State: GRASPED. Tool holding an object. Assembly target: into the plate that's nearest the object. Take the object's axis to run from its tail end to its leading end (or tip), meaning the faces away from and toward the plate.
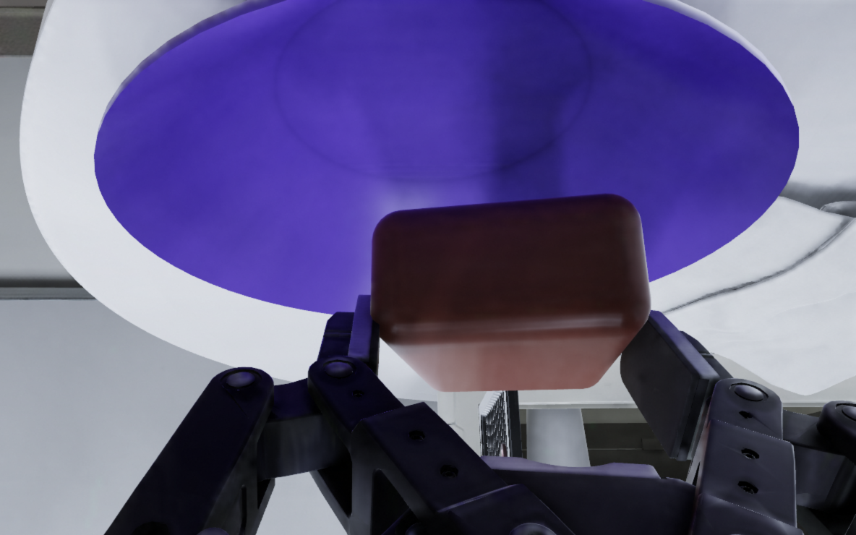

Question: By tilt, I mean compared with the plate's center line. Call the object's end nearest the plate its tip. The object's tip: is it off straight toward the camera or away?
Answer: Toward, by 2°.

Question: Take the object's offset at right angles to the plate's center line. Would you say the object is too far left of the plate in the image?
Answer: No
